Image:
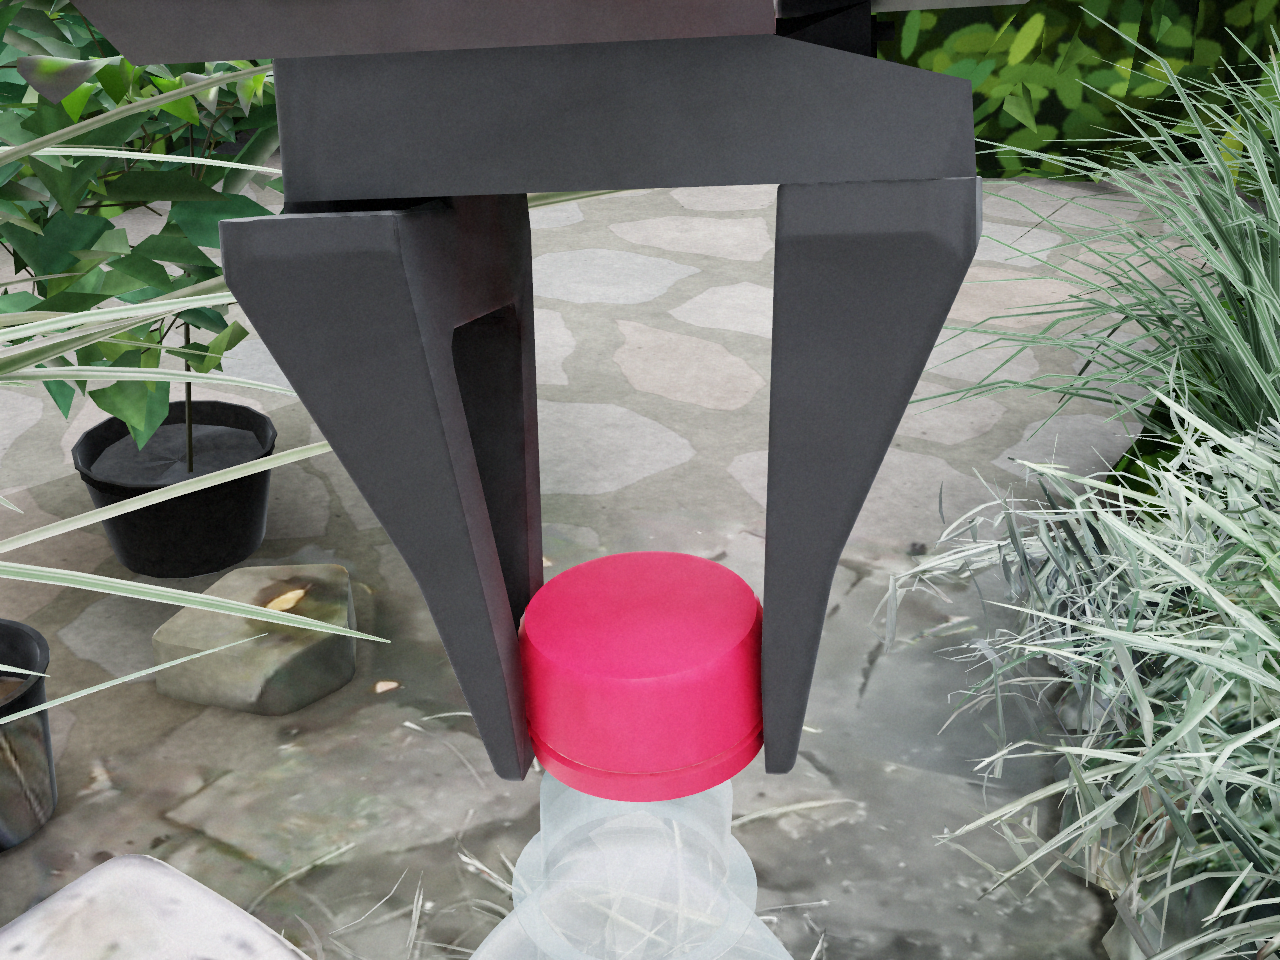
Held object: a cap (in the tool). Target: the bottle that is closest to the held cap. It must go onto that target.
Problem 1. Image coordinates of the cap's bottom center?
(649, 722)
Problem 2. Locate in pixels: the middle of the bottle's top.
(636, 789)
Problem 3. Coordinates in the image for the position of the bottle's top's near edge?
(634, 857)
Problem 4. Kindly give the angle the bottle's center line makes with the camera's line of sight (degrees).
50
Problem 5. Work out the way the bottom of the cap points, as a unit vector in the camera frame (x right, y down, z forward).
[0.07, 0.88, 0.47]
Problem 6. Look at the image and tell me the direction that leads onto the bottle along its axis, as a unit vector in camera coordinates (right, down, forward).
[-0.02, 0.88, 0.47]
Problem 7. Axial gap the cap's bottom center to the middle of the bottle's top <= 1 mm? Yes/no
No
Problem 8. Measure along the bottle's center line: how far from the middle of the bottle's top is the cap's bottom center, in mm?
5 mm
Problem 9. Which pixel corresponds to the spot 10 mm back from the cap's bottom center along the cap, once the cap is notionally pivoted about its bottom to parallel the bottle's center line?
(650, 660)
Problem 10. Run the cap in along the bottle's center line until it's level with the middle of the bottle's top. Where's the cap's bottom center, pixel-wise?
(648, 752)
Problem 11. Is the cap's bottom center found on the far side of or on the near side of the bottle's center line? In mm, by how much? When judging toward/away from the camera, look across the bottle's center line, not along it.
7 mm to the far side
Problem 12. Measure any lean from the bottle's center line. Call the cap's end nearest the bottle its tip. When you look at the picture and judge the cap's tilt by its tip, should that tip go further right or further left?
The tip should go further left.
